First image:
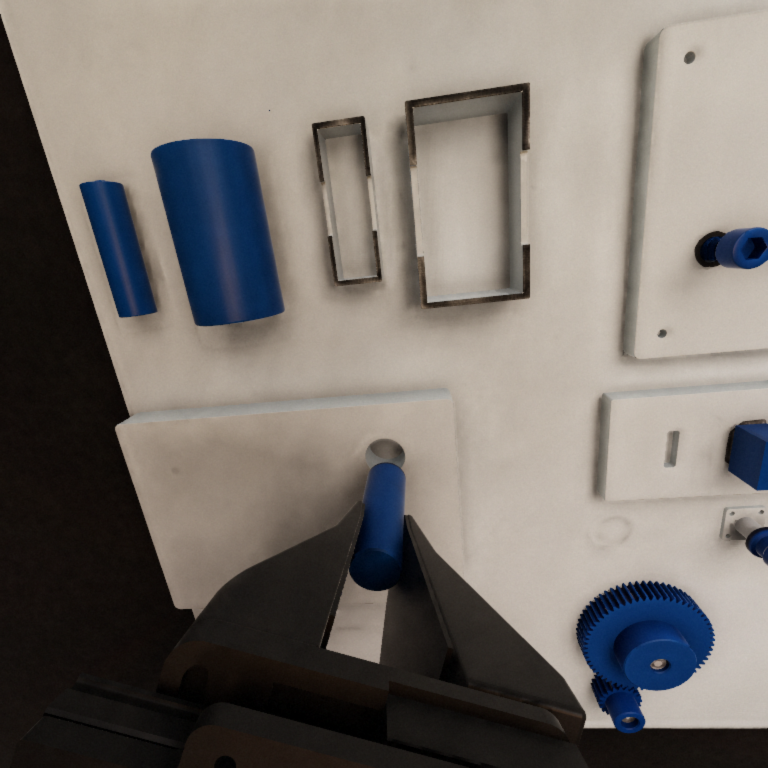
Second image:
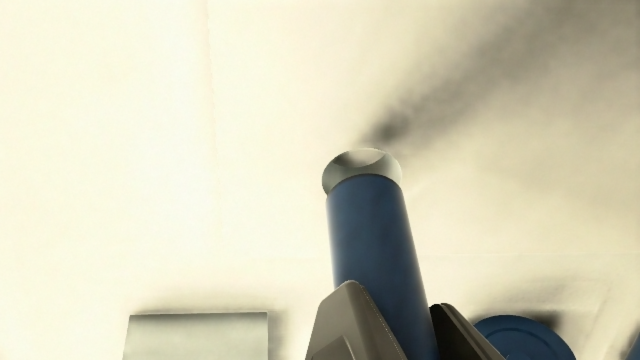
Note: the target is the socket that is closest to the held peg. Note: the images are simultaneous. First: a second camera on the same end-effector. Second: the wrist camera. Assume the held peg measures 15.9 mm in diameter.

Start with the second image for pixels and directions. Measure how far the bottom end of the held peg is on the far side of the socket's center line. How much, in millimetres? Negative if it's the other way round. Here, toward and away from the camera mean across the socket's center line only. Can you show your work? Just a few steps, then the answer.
The second image: leading end at [364, 201], socket at [361, 179]
The first image: leading end at [386, 478], socket at [385, 456]
Let g be the gap along the axis, d the offset away from the second image's camera, and s the offset to the right in the second image
s ≈ -0.2 mm
In the second image it looks 4.5 mm out along the axis: 0.67 g + 0.74 d = 4.5
In the first image it looks 8.7 mm out along the axis: 0.48 g - 0.8 d + 0.36 s = 8.7
Solving: g = 11.3 mm, d = -4.2 mm
Final answer: -4.2
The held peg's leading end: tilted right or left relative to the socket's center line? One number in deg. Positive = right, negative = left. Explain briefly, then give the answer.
Leading end at [364, 201]
20 mm back along its center line: [376, 276]
If it were straight, that would be at [375, 277]
The difference has a component of 0.9 px right
At about 5.55 px/mm, that's 0.9 / 5.55 = 0.2 mm
Its rear end leans asin(0.2 / 20) = 1° that way, so its leading end points left
Final answer: -1
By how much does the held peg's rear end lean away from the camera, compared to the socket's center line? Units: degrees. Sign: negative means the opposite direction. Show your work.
Leading end at [364, 201]
20 mm back along its center line: [376, 276]
If it were straight, that would be at [375, 277]
The difference has a component of 0.6 px closer to the camera
At about 3.61 px/mm, that's 0.6 / 3.61 = 0.2 mm
Its rear end leans asin(0.2 / 20) = 1° that way, so its leading end points farther from the camera
Final answer: -1
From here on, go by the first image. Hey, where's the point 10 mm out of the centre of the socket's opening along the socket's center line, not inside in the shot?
[383, 468]
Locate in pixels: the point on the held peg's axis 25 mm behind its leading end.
[381, 517]
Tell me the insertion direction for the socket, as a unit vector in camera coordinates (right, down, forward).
[0.07, -0.31, 0.95]
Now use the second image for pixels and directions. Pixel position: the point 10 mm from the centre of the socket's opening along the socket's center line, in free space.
[366, 211]
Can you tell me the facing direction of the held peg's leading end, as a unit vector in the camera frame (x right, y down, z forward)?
[-0.06, -0.66, 0.75]
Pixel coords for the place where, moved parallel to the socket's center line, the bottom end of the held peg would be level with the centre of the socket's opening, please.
[358, 165]
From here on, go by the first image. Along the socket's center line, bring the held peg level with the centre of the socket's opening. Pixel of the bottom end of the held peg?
[388, 465]
